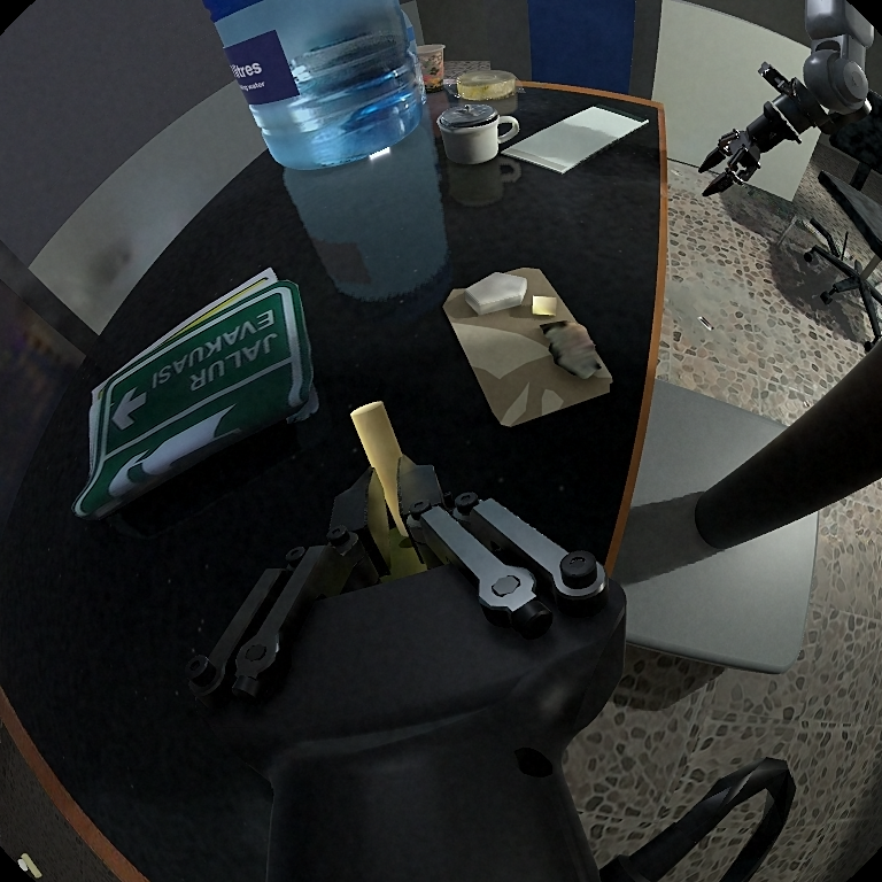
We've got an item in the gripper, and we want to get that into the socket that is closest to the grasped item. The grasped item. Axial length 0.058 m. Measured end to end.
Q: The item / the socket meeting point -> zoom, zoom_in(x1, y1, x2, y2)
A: zoom_in(340, 420, 500, 580)
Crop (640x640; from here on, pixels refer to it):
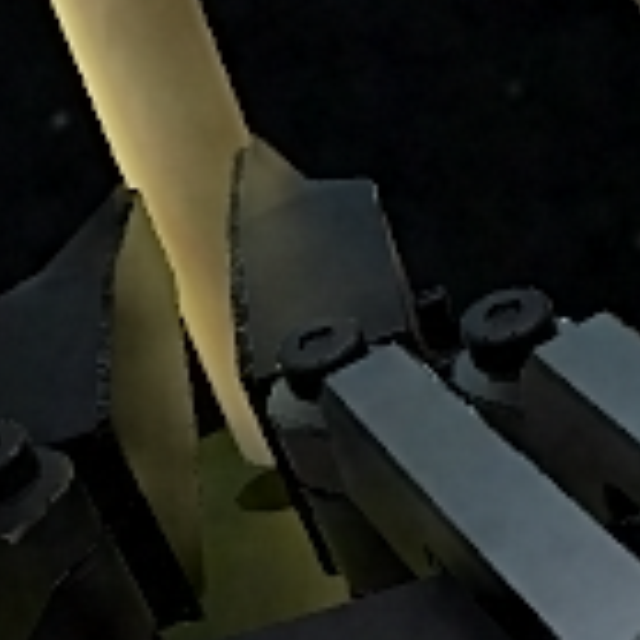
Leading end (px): (297, 429)
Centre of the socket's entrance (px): (314, 474)
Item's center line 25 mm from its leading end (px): (218, 237)
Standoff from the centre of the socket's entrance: 7 mm
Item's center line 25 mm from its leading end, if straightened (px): (220, 222)
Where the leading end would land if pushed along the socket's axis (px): (317, 482)
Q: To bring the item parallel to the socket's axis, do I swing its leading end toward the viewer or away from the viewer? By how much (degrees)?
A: Toward, 12.9°
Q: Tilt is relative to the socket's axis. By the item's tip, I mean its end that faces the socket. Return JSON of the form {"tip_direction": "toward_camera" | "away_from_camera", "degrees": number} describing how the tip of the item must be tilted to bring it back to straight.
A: {"tip_direction": "toward_camera", "degrees": 12.9}
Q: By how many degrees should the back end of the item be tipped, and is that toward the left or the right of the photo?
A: 1.6°, toward the right.
